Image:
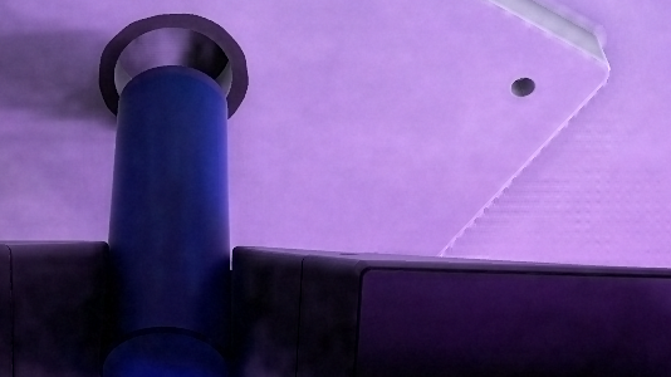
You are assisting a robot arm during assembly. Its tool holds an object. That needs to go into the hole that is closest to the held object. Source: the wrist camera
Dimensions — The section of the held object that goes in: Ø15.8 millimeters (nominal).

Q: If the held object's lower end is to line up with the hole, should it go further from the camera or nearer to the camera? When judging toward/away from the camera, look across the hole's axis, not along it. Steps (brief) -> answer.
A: Leading end at (172, 106), hole at (173, 77)
Gap along the axis ≈ 3.2 mm
Pushed straight in, it lands at (173, 93)
Its miss has a component of 15.7 px further from the camera
Scale that way ≈ 5.64 px/mm
Offset = 15.7 / 5.64 = 2.8 mm
So: nearer
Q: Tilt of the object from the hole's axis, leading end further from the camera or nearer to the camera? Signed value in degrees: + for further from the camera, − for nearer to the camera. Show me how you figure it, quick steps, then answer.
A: If it were straight, the object would be seen about 36° from end-on
It's seen about 40° from end-on
Its tail end leans 40 - 36 = 4° further from the camera, so its leading end points nearer to the camera
So: -4
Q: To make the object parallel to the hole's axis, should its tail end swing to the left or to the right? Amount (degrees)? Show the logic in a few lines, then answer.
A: Leading end at (172, 106)
30 mm back along its center line: (169, 256)
If it were straight, that would be at (170, 244)
The difference has a component of 0.7 px to the left
At about 7.83 px/mm, that's 0.7 / 7.83 = 0.1 mm
Its tail end leans asin(0.1 / 30) = 0° that way
So: 0 degrees
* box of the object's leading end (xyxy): [118, 63, 227, 146]
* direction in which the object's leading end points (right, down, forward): [0.02, -0.70, 0.72]
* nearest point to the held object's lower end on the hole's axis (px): (172, 90)
